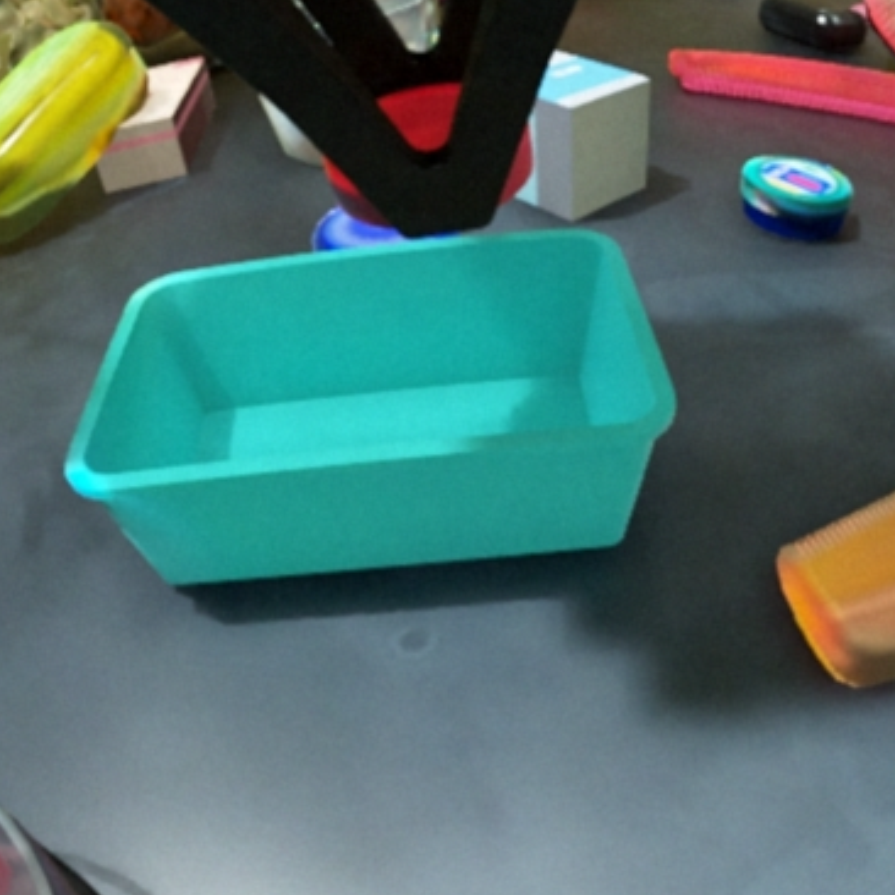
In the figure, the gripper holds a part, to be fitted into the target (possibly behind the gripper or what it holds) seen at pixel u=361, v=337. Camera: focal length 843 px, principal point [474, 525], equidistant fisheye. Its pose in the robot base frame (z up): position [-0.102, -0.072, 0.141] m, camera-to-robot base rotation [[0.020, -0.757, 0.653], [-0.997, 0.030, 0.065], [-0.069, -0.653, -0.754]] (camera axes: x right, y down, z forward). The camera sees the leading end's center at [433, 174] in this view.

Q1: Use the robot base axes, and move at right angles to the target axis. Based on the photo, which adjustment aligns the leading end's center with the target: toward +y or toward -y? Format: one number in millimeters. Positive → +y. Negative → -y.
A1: 16.0
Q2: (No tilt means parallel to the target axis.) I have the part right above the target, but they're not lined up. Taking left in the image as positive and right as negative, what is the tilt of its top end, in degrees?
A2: 5°
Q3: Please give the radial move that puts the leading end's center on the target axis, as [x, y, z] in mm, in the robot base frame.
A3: [-8.9, 16.0, 0.0]
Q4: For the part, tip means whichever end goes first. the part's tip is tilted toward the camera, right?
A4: no
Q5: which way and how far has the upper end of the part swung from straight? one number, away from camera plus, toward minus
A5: -5°
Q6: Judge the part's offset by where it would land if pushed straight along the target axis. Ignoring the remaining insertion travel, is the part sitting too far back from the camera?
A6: Yes.
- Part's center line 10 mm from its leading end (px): [423, 126]
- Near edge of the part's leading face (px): [447, 228]
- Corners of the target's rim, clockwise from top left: [148, 287], [598, 235], [663, 420], [74, 480]
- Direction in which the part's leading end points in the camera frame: [0.14, 0.56, 0.81]
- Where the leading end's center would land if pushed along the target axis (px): [447, 305]
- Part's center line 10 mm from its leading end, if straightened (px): [428, 123]
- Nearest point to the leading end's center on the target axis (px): [336, 204]
